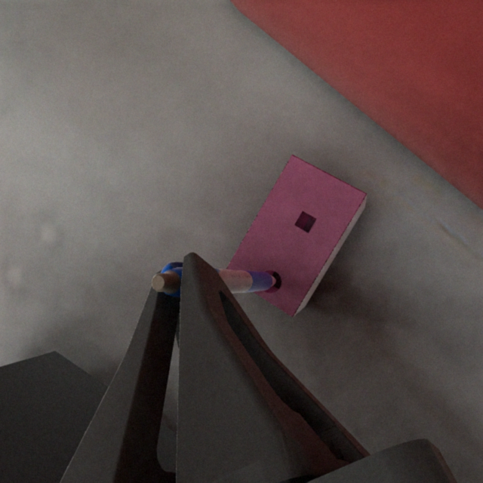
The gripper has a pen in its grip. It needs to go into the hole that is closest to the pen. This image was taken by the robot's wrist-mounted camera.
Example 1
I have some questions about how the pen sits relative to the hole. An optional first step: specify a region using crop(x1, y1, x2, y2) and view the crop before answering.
crop(240, 240, 340, 340)
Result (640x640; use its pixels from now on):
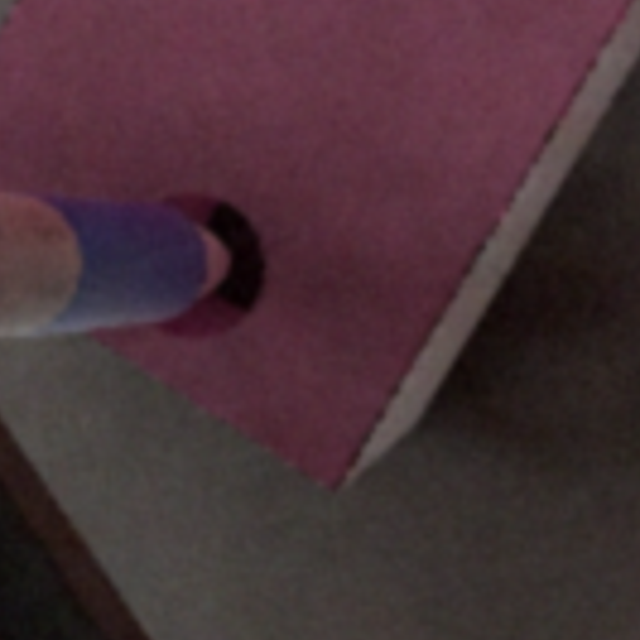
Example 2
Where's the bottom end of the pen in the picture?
(207, 261)
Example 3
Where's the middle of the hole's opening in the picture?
(192, 266)
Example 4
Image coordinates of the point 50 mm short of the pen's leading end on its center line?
(54, 261)
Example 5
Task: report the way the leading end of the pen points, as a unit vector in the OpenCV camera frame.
[0.30, 0.09, 0.95]
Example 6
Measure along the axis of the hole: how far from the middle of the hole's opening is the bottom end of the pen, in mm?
Unclear when looking along the axis: roughly 0 to 25 mm. A look from the side would settle it.
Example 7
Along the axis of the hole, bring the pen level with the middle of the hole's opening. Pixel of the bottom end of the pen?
(213, 259)
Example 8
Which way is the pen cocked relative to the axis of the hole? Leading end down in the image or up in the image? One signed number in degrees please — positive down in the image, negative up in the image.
3
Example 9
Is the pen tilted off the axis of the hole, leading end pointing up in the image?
no
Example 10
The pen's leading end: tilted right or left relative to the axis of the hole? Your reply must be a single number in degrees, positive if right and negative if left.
2
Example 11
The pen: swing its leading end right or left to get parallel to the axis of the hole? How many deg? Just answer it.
left, 2 degrees
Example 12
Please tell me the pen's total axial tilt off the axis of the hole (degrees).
3 degrees
